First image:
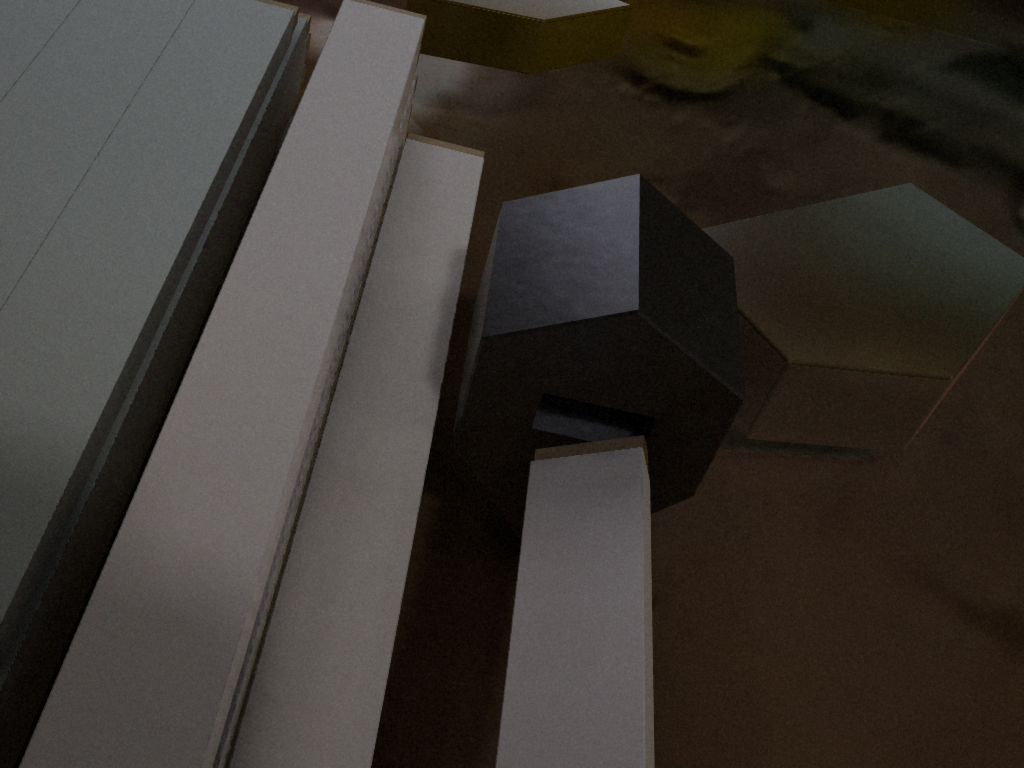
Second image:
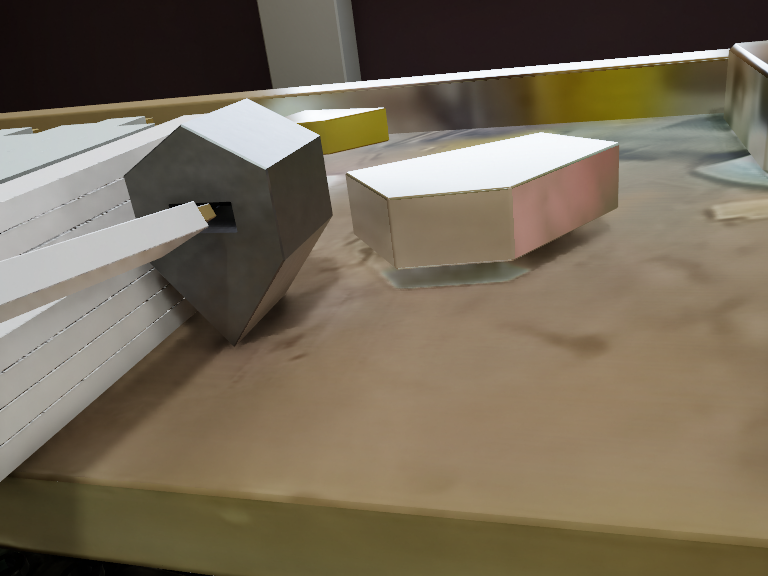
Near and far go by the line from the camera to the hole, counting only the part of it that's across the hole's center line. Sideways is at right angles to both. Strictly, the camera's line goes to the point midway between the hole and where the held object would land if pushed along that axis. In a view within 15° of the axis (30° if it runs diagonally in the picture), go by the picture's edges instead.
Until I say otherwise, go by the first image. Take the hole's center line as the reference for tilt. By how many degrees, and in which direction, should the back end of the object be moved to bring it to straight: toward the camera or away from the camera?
8°, away from the camera

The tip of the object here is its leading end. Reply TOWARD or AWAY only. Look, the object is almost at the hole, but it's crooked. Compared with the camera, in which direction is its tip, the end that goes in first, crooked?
AWAY

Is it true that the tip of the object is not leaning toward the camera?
Yes

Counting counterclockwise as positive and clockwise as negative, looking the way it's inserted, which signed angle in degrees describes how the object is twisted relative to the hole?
27°

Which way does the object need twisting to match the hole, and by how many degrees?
Clockwise, 27°

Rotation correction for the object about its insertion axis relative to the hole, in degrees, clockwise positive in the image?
+27
